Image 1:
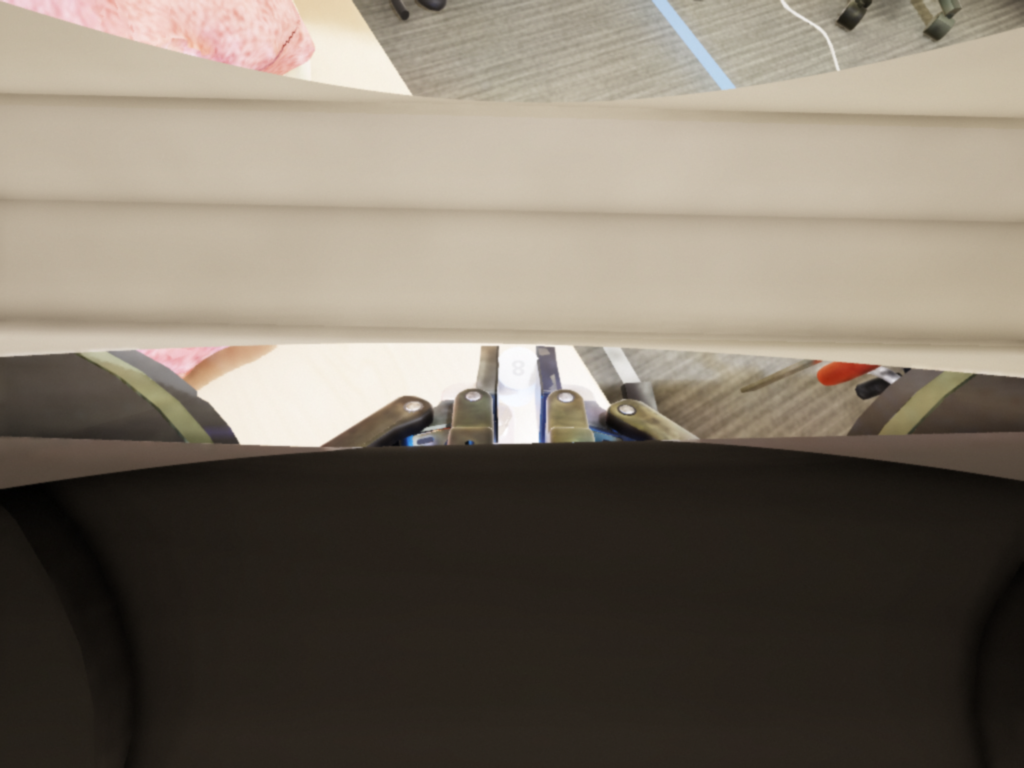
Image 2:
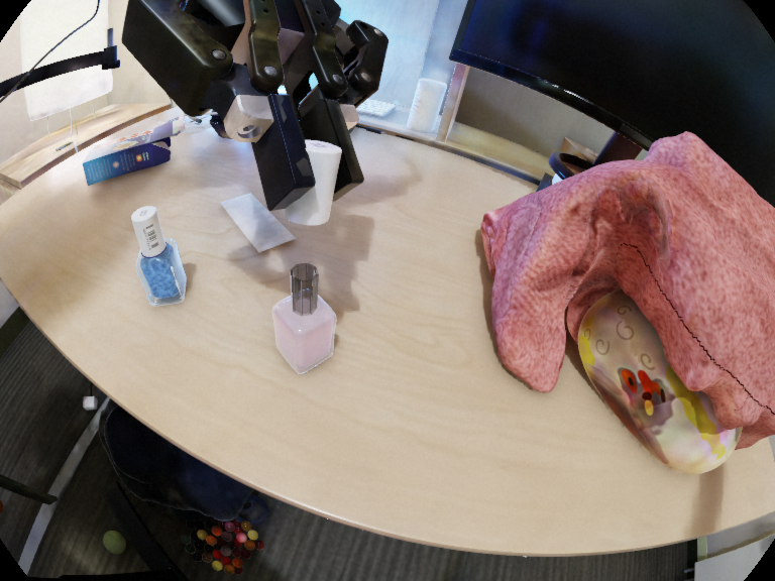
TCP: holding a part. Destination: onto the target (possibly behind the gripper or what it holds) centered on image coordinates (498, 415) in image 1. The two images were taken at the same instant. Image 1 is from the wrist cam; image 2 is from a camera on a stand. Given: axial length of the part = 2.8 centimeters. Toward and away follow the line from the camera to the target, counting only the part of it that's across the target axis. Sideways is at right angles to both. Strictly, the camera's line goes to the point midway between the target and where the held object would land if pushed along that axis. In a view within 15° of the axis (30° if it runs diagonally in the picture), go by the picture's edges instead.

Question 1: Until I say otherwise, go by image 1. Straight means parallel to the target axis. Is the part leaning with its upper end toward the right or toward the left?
Its upper end is leaning toward the left.

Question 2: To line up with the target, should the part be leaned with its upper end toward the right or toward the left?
Its upper end should be leaned toward the right.

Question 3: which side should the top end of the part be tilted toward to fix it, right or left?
right

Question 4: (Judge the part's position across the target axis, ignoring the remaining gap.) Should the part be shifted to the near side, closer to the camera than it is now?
Yes

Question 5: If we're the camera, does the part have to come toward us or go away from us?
toward us

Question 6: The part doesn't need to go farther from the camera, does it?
No, it doesn't.

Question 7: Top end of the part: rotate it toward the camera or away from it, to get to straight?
Away

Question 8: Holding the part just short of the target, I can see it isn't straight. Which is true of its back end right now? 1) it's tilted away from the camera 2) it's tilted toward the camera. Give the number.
2

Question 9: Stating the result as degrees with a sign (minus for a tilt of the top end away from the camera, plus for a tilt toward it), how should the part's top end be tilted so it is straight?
-7°
